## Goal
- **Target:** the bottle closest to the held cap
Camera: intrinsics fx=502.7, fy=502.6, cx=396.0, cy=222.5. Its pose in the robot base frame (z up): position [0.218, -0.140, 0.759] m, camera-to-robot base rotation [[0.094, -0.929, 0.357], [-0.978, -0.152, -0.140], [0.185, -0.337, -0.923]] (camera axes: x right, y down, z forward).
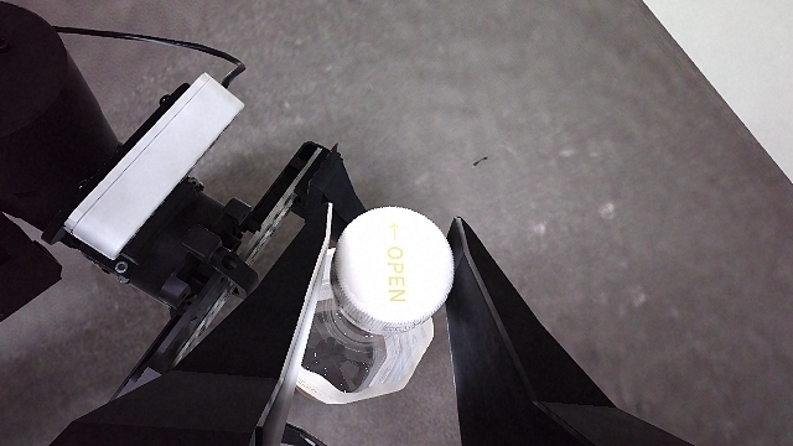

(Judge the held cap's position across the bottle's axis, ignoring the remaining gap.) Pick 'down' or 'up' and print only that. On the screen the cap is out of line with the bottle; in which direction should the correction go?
up

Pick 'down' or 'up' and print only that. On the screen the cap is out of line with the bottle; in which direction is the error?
down

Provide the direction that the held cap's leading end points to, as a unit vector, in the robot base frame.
[-0.06, 0.01, -1.00]

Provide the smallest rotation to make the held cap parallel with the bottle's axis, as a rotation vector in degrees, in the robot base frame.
[-1, -3, 0]

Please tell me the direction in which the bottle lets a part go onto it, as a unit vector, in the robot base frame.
[0.00, 0.00, -1.00]

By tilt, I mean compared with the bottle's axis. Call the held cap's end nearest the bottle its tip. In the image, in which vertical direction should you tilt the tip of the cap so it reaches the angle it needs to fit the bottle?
Up

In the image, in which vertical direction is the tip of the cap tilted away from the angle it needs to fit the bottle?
Down
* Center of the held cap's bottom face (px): x=385, y=279
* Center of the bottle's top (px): x=372, y=298
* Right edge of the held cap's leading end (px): x=439, y=281
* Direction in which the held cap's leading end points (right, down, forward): [-0.20, 0.39, 0.90]
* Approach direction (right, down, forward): [-0.18, 0.34, 0.92]

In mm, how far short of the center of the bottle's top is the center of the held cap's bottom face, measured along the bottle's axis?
Unclear from nearly end-on: roughly 25 to 42 mm. A side view would help.
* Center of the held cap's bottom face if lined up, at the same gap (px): x=388, y=276
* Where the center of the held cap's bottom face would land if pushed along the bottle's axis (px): x=370, y=300
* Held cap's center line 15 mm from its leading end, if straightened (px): x=395, y=264
